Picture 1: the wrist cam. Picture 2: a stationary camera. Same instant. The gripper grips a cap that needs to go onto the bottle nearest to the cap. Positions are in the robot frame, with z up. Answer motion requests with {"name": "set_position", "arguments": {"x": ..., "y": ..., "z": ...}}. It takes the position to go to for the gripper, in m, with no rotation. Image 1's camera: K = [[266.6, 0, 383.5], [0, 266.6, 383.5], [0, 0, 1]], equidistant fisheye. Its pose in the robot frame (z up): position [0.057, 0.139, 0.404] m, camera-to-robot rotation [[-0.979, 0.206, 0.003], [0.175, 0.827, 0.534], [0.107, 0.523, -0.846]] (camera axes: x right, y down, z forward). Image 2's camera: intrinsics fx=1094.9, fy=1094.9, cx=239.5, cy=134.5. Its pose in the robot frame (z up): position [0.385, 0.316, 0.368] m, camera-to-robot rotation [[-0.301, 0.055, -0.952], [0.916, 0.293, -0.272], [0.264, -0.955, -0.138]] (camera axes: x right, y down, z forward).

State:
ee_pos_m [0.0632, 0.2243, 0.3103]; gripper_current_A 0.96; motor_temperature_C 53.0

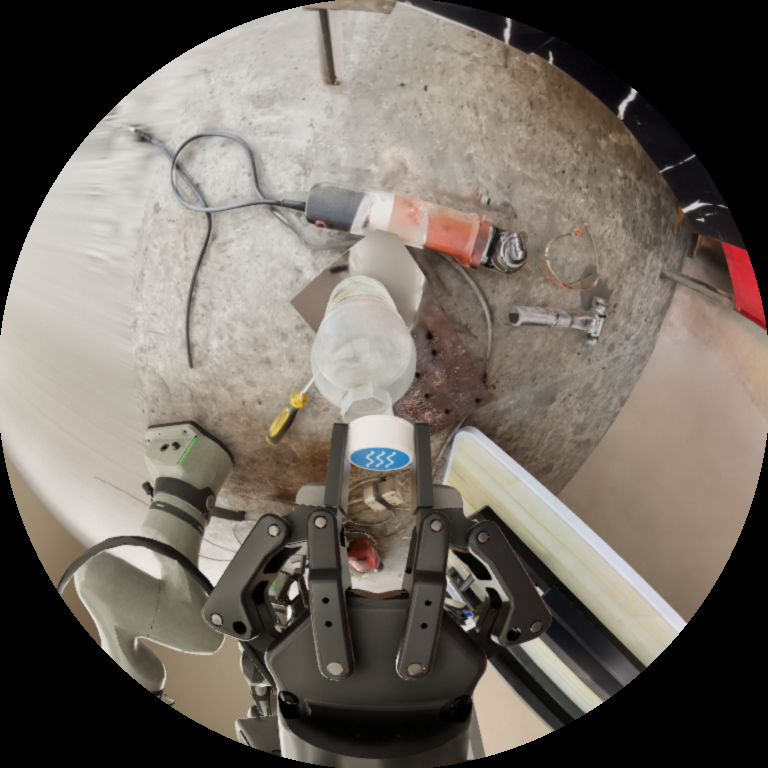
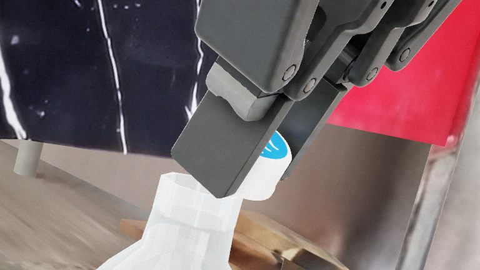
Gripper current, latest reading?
0.96 A
